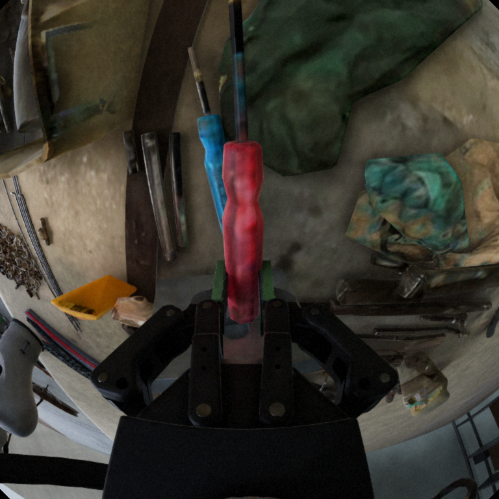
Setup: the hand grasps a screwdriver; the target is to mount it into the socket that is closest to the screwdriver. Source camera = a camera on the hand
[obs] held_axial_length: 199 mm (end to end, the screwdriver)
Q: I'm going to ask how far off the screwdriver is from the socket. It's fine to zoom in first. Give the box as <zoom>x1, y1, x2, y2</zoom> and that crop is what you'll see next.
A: <zoom>110, 180, 300, 370</zoom>
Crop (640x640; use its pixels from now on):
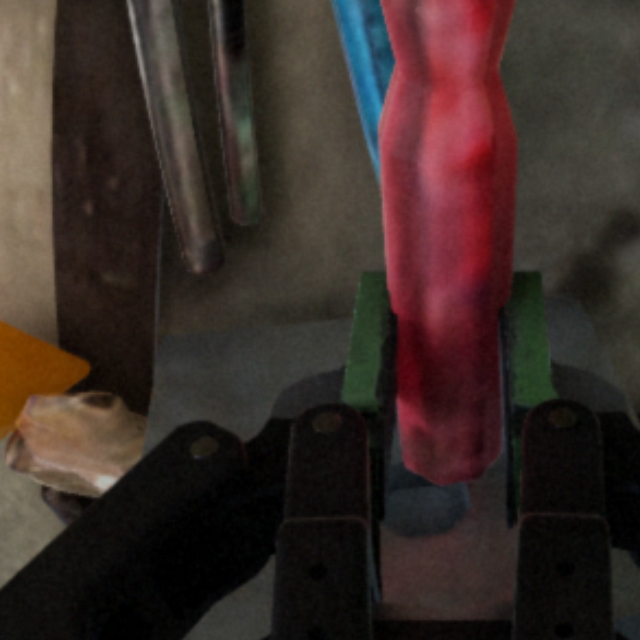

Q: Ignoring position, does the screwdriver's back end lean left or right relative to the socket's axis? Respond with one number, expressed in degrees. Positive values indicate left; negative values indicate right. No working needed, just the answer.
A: 0.8

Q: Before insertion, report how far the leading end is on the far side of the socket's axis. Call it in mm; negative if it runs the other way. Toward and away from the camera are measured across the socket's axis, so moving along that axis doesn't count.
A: 0.9

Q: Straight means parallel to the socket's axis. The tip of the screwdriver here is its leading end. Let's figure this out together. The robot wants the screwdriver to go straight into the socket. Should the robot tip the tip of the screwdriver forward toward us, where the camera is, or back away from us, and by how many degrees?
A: Forward toward us, 3.0 degrees.

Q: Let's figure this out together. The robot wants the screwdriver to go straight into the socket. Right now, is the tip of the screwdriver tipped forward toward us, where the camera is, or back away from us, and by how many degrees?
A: Back away from us, 3.0 degrees.

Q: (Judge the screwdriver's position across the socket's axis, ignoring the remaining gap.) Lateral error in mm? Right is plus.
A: 7.8 mm

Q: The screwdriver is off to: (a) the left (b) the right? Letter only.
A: b
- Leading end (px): (450,450)
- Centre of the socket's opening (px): (419,497)
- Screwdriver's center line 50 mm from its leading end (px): (446,278)
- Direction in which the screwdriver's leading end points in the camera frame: [0.00, 0.82, 0.57]
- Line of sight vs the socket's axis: 39.6°
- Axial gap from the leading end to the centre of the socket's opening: 15.5 mm
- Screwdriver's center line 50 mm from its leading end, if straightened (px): (449,270)
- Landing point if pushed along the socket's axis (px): (451,493)
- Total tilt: 3.1°
